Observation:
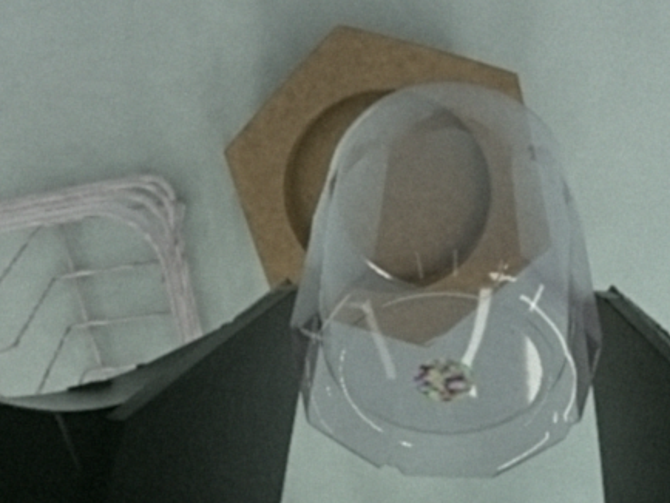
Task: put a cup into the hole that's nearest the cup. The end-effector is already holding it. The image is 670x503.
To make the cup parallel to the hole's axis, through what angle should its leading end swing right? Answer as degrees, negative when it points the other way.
1
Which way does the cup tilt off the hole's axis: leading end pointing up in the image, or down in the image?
up
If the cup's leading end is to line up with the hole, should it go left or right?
left
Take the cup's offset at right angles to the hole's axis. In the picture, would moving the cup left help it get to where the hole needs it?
Yes
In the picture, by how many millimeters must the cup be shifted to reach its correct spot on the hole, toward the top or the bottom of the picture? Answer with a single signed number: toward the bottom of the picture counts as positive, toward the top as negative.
+8 mm
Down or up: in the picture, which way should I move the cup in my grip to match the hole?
down
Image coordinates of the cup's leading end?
(449, 196)
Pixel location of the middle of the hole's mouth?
(384, 195)
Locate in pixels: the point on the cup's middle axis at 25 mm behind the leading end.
(448, 233)
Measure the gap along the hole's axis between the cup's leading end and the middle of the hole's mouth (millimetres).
35
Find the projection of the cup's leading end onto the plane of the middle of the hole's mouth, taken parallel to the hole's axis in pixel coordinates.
(452, 177)
